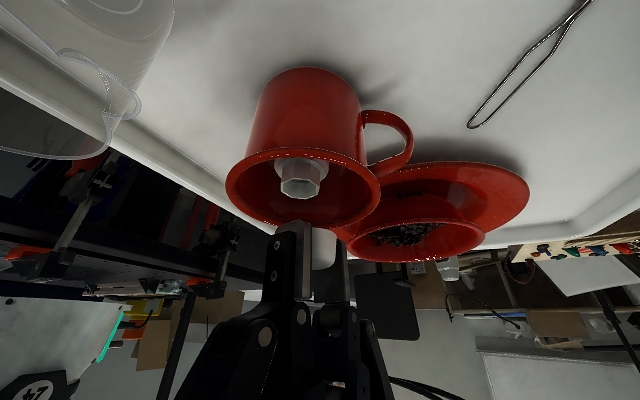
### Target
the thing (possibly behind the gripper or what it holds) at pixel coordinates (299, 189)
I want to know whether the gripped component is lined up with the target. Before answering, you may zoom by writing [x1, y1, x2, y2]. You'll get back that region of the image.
[260, 160, 370, 270]
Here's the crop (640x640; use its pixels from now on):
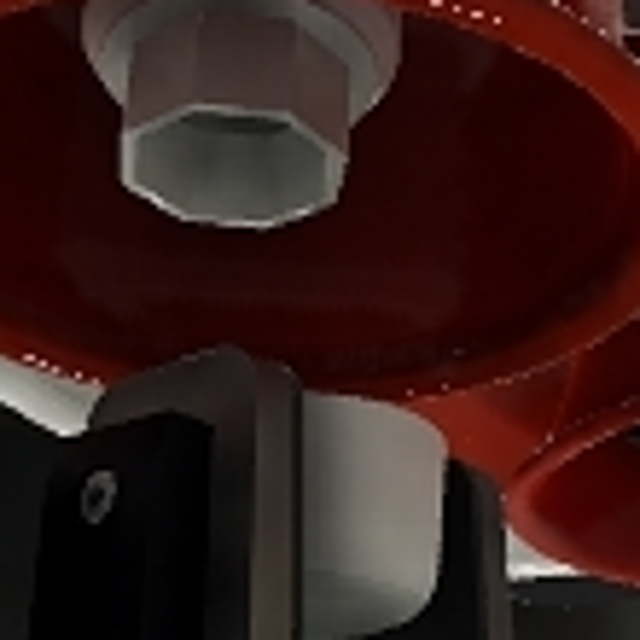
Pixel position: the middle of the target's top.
(231, 169)
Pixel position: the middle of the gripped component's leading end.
(292, 449)
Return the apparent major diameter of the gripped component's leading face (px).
309
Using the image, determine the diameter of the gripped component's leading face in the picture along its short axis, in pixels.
103
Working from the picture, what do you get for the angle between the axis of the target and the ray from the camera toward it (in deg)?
58
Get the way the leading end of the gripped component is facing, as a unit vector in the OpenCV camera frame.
[0.00, -0.87, 0.49]
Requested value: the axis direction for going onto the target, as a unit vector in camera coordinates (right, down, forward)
[0.02, -0.87, 0.49]
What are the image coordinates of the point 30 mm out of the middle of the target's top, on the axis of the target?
(211, 423)
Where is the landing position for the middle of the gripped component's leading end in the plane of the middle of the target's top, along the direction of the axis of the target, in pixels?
(303, 203)
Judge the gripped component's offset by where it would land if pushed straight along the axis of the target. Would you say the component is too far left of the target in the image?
No
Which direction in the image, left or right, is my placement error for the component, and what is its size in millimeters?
Right, 8.4 mm
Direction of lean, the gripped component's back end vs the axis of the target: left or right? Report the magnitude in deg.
1° right
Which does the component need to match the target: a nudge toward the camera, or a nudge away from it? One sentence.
It needs a nudge toward the camera.
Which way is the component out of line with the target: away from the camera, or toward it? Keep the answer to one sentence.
It is out of line away from the camera.
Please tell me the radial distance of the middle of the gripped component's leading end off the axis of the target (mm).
10.5
